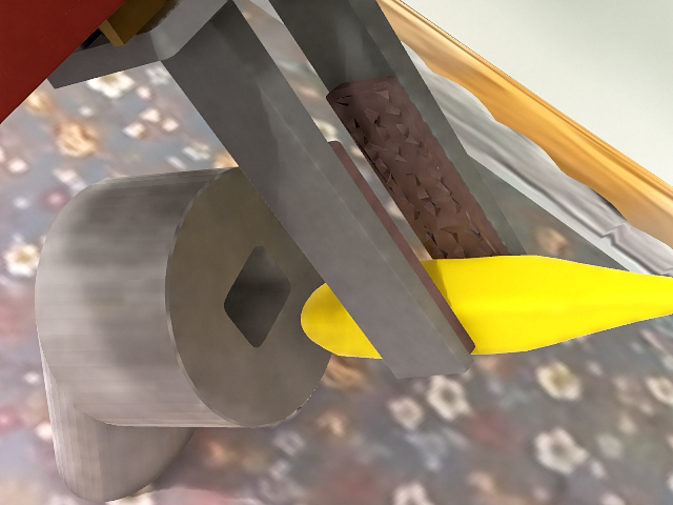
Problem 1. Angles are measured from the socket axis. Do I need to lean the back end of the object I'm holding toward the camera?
No.
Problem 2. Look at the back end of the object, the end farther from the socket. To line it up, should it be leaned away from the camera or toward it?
Away
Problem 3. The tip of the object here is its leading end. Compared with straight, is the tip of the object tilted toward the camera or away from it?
The tip is tilted 5.4° away from the camera.
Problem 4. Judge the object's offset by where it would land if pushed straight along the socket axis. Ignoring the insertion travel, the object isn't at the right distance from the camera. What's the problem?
It's too far from the camera.
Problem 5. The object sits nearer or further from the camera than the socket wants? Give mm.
Further, 2.9 mm.
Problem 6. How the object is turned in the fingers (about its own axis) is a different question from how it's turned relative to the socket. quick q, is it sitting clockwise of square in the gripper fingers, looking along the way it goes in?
no
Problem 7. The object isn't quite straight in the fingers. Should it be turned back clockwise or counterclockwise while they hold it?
It should be turned back clockwise, 2.8 degrees.
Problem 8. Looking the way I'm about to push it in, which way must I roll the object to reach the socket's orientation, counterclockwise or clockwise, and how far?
Counterclockwise, 5.9°.
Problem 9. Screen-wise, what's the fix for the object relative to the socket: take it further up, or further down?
Take it further up on the screen.
